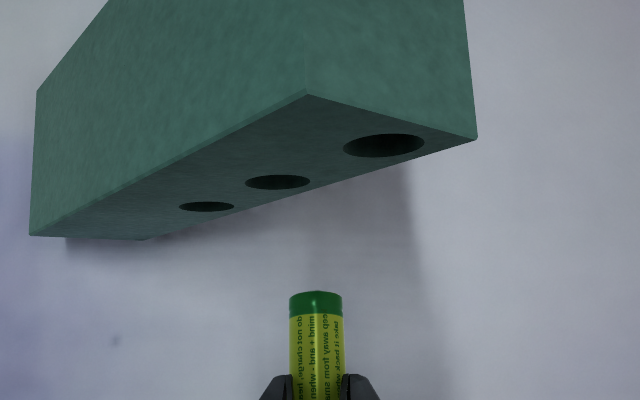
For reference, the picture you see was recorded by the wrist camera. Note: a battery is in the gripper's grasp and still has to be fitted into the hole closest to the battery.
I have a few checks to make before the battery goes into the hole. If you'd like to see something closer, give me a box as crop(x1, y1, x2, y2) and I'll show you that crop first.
crop(150, 70, 480, 400)
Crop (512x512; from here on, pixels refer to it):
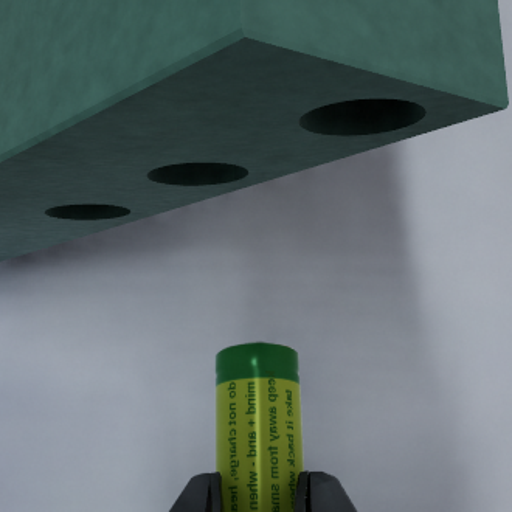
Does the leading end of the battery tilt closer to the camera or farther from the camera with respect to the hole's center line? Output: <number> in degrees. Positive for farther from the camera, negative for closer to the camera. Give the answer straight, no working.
14
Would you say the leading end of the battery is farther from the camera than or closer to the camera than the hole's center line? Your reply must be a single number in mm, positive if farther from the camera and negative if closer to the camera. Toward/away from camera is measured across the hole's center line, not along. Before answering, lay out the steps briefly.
Leading end at (256,344), hole at (197,174)
Gap along the axis ≈ 21.8 mm
Pushed straight in, it lands at (248,172)
Its miss has a component of 0.7 px closer to the camera
Scale that way ≈ 1.77 px/mm
Offset = 0.7 / 1.77 = 0.4 mm
Final answer: -0.4
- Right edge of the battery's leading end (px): (297,343)
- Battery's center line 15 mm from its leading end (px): (259,470)
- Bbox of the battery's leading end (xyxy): [215, 332, 297, 354]
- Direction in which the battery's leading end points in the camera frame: [-0.03, -0.91, 0.42]
